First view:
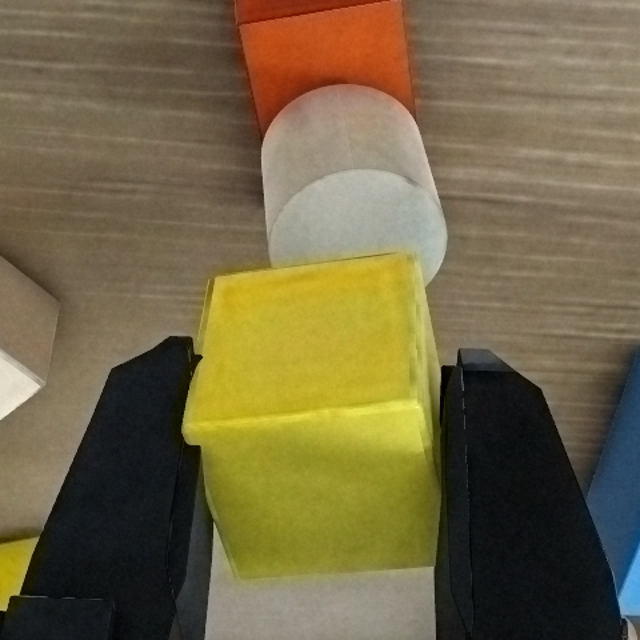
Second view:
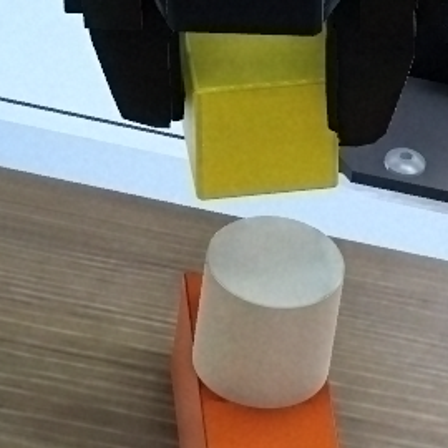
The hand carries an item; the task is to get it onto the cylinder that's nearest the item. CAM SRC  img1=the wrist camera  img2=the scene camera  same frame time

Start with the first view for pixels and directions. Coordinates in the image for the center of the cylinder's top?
[358, 246]

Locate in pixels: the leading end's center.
[330, 340]

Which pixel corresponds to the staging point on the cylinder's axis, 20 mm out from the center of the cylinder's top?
[373, 324]

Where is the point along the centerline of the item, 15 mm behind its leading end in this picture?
[326, 416]

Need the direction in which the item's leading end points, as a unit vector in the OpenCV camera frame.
[0.08, -0.54, 0.84]

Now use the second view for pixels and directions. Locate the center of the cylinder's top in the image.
[276, 260]

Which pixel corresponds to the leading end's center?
[258, 150]

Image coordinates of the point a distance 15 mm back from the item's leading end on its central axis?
[257, 93]

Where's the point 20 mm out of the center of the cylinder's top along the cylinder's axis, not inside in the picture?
[287, 188]

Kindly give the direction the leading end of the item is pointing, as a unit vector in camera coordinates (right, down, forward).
[-0.04, 0.71, 0.70]

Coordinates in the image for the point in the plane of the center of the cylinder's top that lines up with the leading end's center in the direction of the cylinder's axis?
[243, 247]

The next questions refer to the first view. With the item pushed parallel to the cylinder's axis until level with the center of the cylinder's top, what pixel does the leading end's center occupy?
[315, 233]

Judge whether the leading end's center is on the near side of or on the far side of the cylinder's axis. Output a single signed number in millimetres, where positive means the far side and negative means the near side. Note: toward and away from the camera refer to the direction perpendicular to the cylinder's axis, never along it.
-3.9

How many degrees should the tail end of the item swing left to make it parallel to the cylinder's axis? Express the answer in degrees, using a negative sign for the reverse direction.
-7

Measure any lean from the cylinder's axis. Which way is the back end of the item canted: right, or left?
It's canted left.

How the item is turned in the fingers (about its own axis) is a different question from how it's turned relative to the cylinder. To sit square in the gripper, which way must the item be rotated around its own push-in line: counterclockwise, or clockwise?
It must be rotated clockwise, by 11 degrees.

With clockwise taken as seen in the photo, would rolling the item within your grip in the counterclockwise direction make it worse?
Yes

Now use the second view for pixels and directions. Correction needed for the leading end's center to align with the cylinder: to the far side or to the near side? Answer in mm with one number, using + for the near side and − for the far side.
2.6

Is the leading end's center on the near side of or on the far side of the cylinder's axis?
Far side
